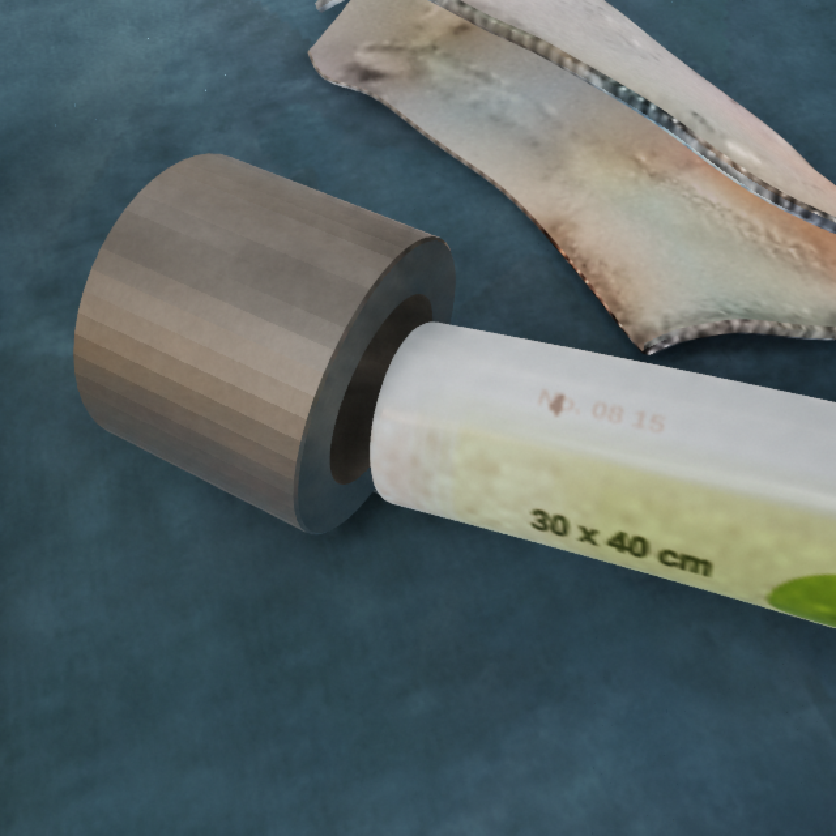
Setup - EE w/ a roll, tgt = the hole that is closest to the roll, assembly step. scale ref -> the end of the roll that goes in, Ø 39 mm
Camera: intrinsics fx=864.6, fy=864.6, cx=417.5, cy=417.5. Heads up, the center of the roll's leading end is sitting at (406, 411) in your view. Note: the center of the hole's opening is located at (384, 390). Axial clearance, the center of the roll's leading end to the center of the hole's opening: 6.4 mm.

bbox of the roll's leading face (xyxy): [366, 321, 441, 499]
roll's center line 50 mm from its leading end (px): (648, 471)
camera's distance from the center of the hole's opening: 18.2 cm
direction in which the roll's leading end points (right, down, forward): [-0.92, -0.23, 0.33]
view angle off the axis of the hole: 72 deg
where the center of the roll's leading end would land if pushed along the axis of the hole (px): (379, 399)
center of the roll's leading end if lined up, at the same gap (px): (411, 402)
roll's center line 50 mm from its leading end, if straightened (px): (634, 513)

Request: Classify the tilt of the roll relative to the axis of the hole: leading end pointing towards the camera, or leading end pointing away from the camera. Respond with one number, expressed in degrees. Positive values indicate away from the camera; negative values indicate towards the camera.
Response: 4

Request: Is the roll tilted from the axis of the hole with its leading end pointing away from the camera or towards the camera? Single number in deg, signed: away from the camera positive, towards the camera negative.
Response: 4

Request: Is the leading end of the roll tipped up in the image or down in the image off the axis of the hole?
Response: down
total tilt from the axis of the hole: 11 deg
